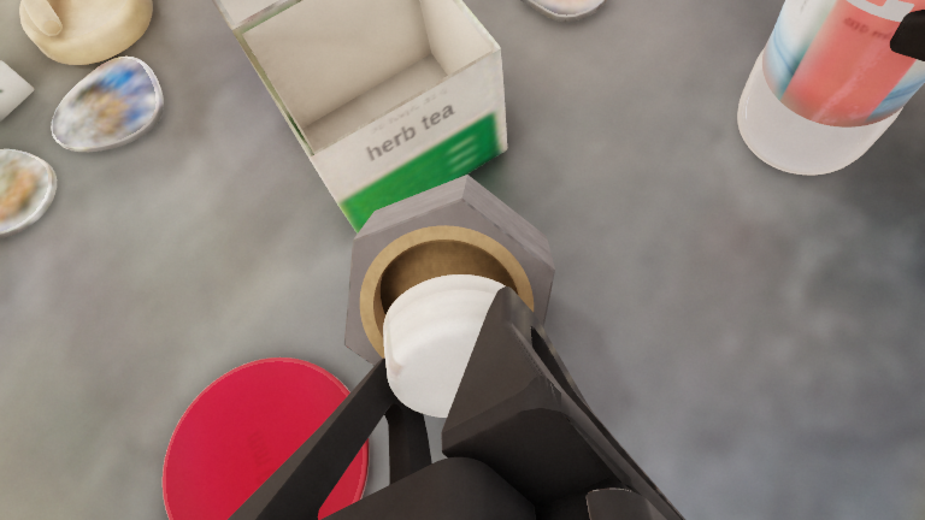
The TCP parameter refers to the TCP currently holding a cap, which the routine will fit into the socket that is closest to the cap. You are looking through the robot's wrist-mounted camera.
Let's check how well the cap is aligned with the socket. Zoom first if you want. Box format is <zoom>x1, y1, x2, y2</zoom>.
<zoom>350, 170, 650, 470</zoom>
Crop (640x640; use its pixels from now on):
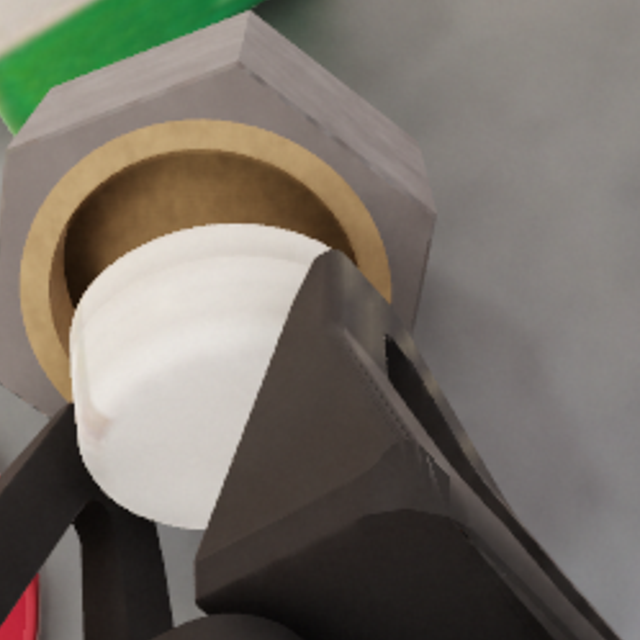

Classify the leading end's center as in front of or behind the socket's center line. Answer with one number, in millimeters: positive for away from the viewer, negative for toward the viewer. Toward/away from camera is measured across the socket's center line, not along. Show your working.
Leading end at x=223, y=328, socket at x=204, y=298
Gap along the axis ≈ 10.8 mm
Pushed straight in, it lands at x=227, y=298
Its miss has a component of 4.4 px toward the viewer
Scale that way ≈ 6.29 px/mm
Offset = 4.4 / 6.29 = 0.7 mm
=> -0.7

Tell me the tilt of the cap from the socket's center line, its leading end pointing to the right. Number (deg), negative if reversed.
-12

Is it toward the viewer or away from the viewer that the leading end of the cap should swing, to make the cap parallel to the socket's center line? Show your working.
Leading end at x=223, y=328
20 mm back along its center line: x=236, y=444
If it were straight, that would be at x=212, y=396
The difference has a component of 50.5 px away from the viewer
At about 7.07 px/mm, that's 50.5 / 7.07 = 7.1 mm
Its back end leans asin(7.1 / 20) = 21° that way, so its leading end points toward the viewer
=> away

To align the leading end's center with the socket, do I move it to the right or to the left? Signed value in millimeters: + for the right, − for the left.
-3.4

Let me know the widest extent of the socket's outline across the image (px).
314

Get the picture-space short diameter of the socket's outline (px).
285

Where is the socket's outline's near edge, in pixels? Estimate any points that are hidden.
x=229, y=150

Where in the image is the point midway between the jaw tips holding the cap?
x=223, y=360

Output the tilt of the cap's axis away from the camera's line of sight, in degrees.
48

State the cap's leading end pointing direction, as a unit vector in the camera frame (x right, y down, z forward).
[-0.09, -0.66, 0.74]

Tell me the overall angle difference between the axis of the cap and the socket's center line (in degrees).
24
